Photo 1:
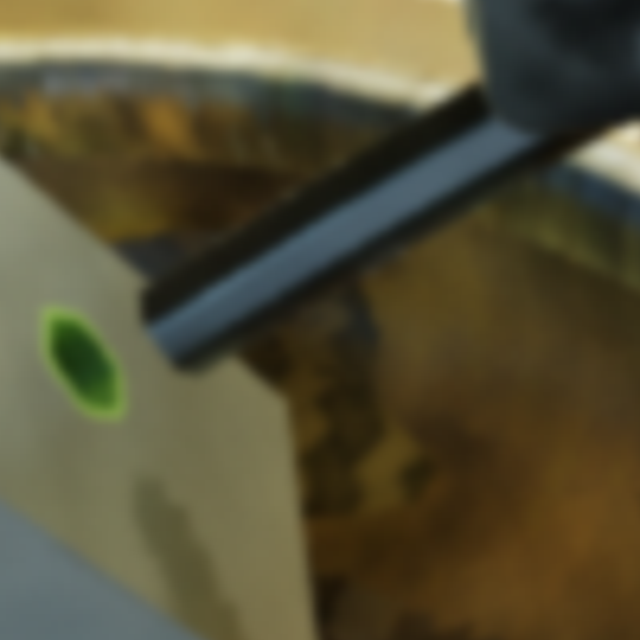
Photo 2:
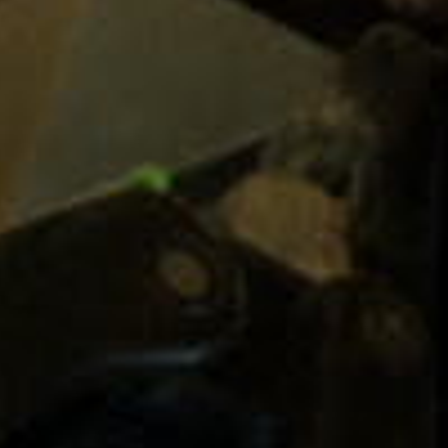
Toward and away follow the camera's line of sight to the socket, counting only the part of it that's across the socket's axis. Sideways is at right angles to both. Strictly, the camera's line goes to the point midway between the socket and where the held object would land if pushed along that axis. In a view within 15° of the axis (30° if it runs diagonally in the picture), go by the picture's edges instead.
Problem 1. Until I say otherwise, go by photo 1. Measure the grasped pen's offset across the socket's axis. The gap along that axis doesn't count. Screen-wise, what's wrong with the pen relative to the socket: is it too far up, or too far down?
It's too far down on the screen.
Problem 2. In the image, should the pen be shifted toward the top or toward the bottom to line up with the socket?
Toward the top
